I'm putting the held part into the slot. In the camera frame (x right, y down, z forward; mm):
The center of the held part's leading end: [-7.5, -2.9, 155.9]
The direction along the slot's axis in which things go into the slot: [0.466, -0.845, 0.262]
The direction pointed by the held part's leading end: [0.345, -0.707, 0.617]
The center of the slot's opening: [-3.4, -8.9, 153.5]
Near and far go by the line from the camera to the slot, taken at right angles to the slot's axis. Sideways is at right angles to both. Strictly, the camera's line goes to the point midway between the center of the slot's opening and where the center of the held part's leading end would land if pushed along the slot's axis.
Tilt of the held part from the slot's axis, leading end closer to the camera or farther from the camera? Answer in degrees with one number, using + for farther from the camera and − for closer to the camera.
+23
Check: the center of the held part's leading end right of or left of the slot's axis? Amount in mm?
0.5 mm left
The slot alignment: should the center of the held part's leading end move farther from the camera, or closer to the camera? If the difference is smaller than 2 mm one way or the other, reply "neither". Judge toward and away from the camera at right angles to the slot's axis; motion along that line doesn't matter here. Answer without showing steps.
closer
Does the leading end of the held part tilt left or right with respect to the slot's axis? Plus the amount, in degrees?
1° left
